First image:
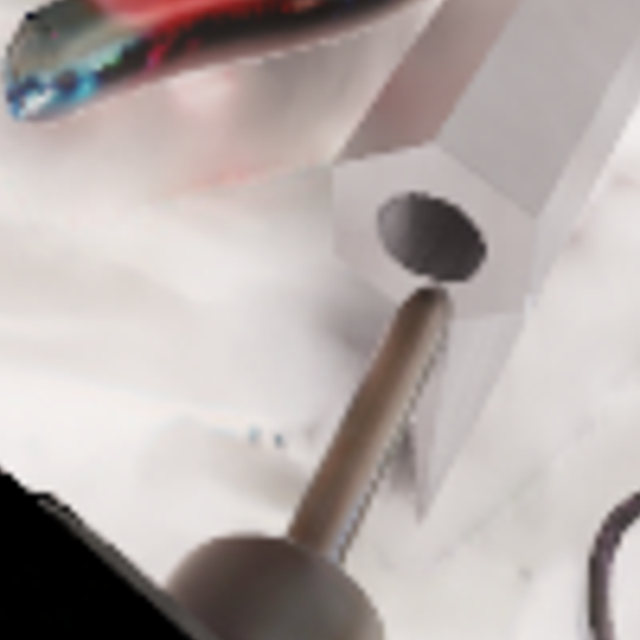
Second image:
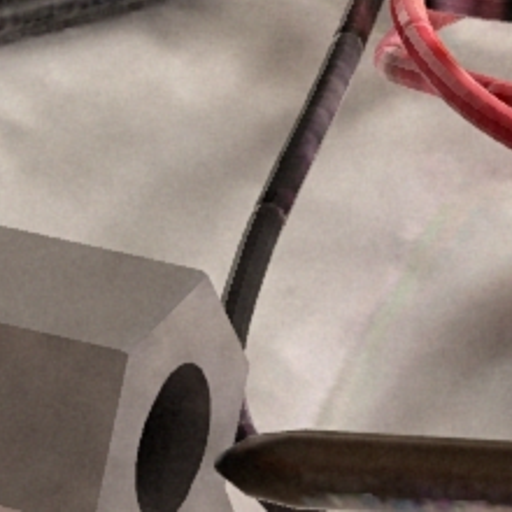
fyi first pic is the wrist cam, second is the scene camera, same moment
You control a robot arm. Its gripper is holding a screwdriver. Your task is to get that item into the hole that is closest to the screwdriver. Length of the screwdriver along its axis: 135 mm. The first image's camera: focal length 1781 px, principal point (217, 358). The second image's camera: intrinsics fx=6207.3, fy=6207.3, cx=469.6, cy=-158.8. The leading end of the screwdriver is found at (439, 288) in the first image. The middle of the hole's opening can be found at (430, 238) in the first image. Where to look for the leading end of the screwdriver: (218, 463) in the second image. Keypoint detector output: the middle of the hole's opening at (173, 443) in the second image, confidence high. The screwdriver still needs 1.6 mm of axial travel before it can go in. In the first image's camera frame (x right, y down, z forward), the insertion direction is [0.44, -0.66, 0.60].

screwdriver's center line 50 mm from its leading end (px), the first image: (274, 603)
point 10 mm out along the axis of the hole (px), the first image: (393, 299)
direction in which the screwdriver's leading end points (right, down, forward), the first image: [0.38, -0.58, 0.73]
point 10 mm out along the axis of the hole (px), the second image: (292, 471)
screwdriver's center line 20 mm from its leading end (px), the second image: (453, 481)
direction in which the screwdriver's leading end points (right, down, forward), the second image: [-0.89, -0.02, 0.45]
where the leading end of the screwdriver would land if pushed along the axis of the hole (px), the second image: (200, 458)
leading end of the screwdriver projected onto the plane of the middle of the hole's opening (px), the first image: (444, 279)
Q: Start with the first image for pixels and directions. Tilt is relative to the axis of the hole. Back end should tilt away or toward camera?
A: away
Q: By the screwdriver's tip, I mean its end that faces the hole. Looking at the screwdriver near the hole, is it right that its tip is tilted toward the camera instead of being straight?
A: No
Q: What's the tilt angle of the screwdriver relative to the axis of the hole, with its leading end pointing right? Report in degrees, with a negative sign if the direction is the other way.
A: -1
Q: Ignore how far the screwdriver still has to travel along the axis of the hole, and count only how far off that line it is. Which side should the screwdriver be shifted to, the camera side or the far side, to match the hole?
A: The camera side, 4.3 mm.
